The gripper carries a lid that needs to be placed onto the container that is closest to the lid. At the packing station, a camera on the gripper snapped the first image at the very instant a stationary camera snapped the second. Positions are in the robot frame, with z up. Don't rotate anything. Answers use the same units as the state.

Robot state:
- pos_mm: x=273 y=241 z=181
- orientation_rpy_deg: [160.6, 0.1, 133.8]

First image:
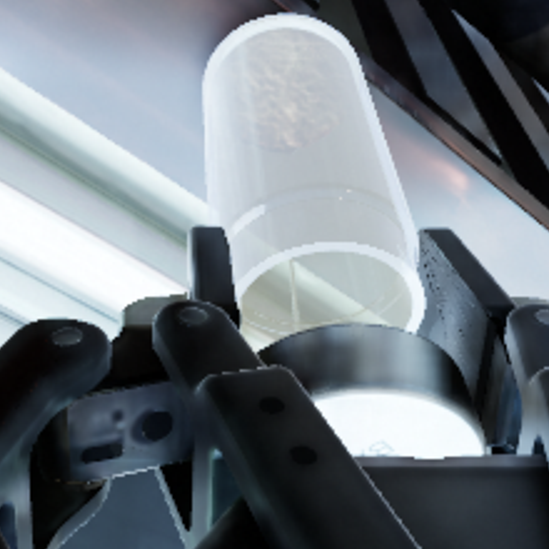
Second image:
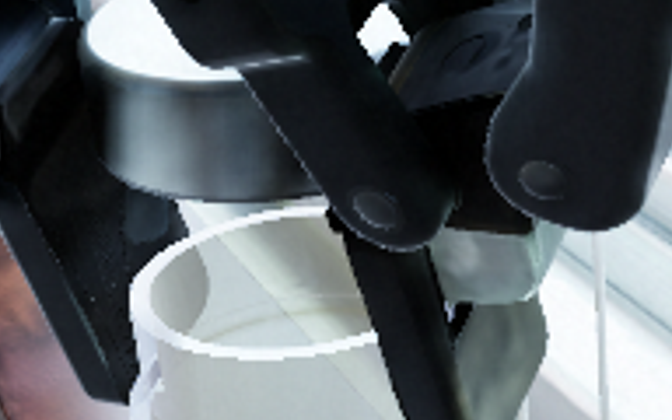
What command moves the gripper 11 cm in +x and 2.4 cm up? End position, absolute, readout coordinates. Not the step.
x=383 y=241 z=205
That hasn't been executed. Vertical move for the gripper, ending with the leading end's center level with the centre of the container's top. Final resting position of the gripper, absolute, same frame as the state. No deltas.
x=273 y=241 z=163
